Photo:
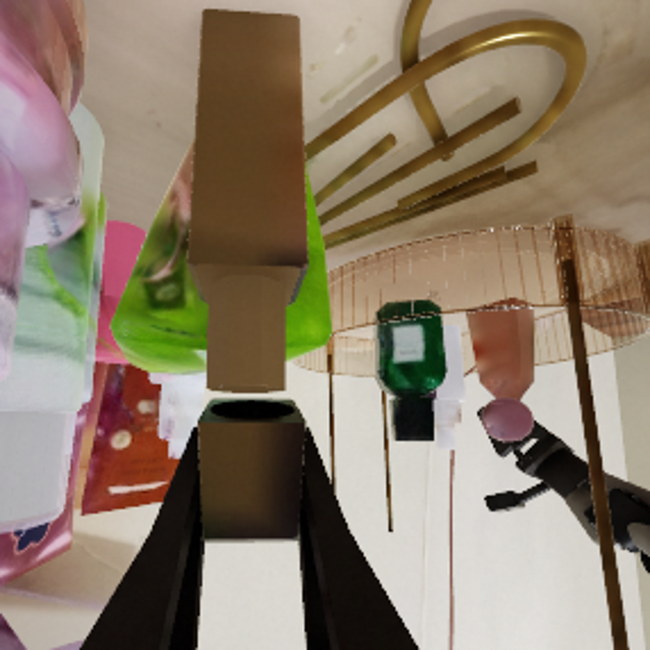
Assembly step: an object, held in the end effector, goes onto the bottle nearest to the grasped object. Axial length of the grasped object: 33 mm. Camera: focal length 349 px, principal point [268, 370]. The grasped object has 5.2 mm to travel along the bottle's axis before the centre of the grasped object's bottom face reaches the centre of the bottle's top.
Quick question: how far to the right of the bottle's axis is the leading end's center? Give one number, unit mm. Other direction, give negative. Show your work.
Leading end at [252, 408], bottle at [246, 389]
Gap along the axis ≈ 5.2 mm
Pushed straight on, it lands at [252, 390]
Its miss has a component of 5.6 px to the right
Scale that way ≈ 3.45 px/mm
Offset = 5.6 / 3.45 = 1.6 mm
Answer: 1.6

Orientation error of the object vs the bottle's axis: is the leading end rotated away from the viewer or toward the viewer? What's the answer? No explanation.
Toward

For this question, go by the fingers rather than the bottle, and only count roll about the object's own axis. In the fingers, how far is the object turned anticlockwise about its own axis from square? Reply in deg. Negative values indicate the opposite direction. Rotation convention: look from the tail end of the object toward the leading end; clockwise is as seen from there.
0

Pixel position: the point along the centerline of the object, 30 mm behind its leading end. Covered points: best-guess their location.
[251, 506]

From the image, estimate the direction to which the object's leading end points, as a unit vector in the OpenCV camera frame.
[0.02, -0.99, -0.11]

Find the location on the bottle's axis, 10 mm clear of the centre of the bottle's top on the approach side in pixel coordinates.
[246, 425]

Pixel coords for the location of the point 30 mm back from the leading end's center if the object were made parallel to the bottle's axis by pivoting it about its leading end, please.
[251, 516]

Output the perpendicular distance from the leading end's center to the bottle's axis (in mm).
3.6 mm
